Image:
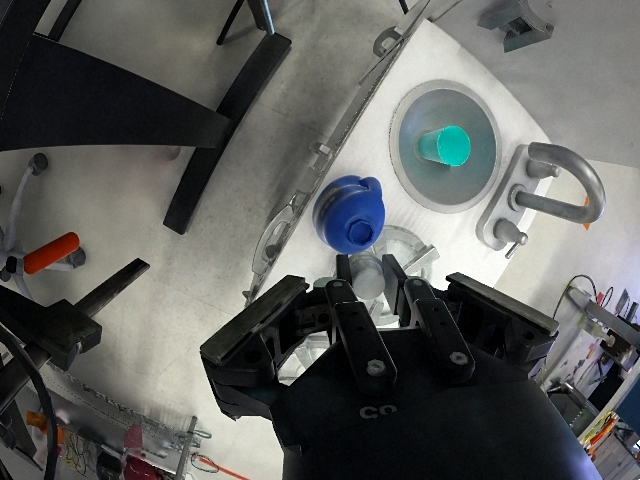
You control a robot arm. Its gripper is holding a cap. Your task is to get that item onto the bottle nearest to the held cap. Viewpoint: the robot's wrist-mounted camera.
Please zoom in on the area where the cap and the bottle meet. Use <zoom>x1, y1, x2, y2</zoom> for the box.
<zoom>310, 180, 420, 290</zoom>
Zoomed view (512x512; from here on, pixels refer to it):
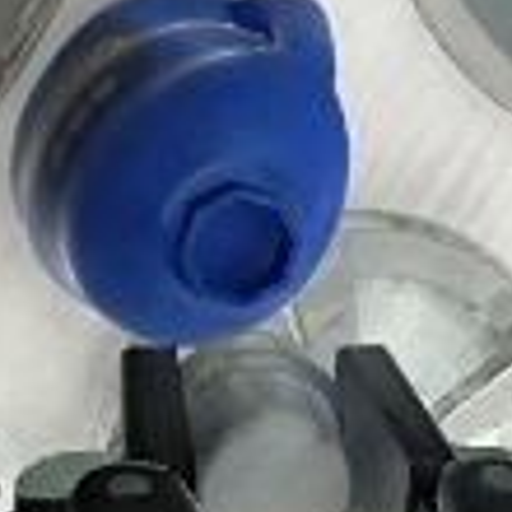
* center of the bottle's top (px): (242, 250)
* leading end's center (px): (247, 412)
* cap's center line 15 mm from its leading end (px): (265, 461)
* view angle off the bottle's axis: 21.2°
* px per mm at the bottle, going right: 6.2
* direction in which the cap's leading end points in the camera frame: [-0.01, -0.32, 0.95]
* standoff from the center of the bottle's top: 31.3 mm
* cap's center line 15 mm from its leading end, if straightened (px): (275, 458)
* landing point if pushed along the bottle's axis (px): (200, 335)
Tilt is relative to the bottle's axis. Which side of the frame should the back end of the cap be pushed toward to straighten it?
Right
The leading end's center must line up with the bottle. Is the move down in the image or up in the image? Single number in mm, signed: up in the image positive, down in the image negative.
13.9
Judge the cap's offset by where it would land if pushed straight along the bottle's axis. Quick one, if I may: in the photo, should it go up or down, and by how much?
Up, 13.9 mm
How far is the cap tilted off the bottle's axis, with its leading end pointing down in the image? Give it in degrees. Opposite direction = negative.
-1.4
